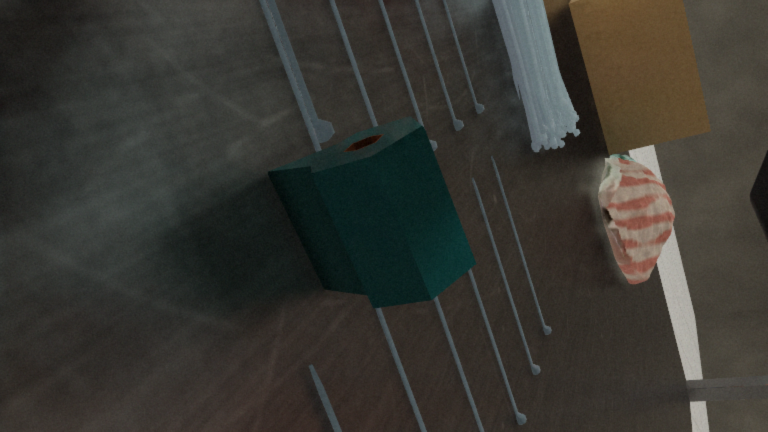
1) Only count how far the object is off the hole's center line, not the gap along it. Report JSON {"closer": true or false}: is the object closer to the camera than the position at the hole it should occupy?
{"closer": false}
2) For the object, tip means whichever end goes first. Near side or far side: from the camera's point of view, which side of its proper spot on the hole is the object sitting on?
Far side
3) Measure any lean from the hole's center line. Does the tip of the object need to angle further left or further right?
Further right
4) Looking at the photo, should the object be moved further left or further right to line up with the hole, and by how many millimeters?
Further right, 7.8 mm
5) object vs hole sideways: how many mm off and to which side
7.8 mm, left
